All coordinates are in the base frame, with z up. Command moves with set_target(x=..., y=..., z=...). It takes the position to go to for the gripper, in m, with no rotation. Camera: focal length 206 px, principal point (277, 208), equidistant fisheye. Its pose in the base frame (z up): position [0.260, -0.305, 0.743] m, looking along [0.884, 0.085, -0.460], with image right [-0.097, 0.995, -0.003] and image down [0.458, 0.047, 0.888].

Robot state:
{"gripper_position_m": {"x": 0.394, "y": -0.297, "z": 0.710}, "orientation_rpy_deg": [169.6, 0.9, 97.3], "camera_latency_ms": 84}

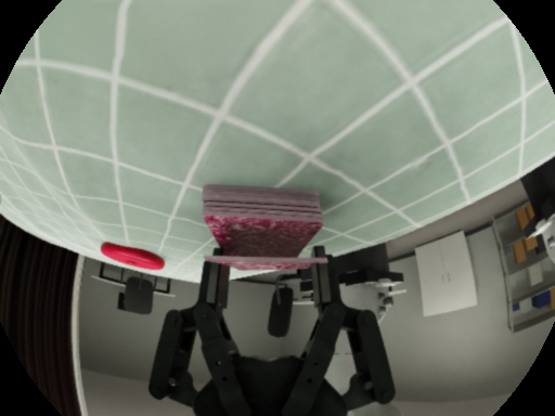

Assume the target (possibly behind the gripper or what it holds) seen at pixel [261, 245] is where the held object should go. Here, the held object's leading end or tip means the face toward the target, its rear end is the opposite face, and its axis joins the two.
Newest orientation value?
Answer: [169.6, 0.9, 97.3]

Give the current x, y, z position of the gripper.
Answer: {"x": 0.394, "y": -0.297, "z": 0.710}
